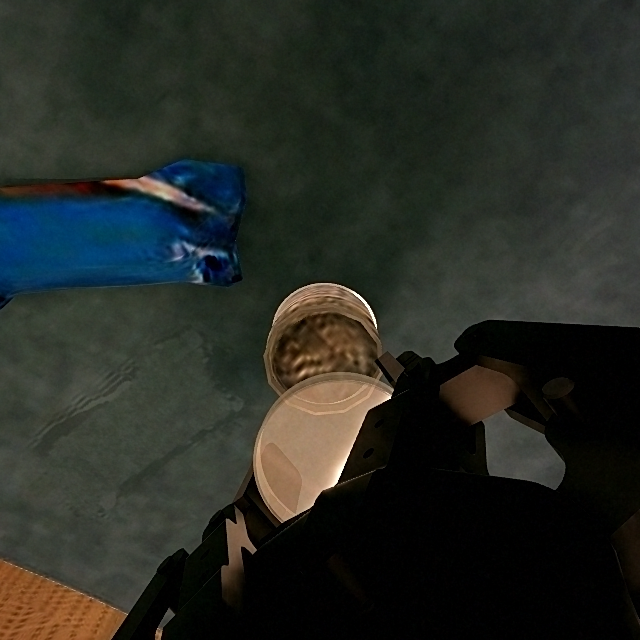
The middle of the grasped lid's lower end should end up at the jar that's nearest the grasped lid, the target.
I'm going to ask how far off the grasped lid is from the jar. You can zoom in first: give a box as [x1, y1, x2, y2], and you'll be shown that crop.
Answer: [130, 210, 480, 560]
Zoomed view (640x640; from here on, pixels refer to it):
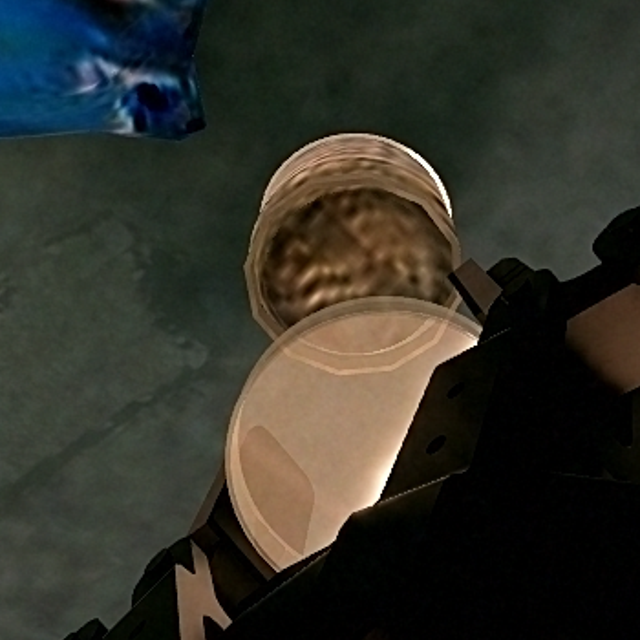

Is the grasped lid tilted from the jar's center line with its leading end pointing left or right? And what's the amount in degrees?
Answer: 0°

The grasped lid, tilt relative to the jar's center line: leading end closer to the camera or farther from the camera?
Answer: farther

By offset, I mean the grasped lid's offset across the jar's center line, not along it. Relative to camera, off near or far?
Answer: Far

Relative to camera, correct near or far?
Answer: Near

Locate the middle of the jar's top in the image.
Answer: [353, 281]

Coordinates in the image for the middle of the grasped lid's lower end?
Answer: [385, 445]

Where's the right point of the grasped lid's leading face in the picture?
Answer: [541, 444]

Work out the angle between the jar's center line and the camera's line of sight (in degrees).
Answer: 27°

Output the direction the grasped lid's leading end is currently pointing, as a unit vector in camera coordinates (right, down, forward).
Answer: [0.03, -0.13, 0.99]

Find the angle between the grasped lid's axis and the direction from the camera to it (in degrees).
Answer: 28°

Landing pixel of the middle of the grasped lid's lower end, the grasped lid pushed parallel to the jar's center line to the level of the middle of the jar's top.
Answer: [380, 341]

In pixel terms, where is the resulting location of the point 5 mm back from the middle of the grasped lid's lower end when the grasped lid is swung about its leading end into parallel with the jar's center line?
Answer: [386, 464]
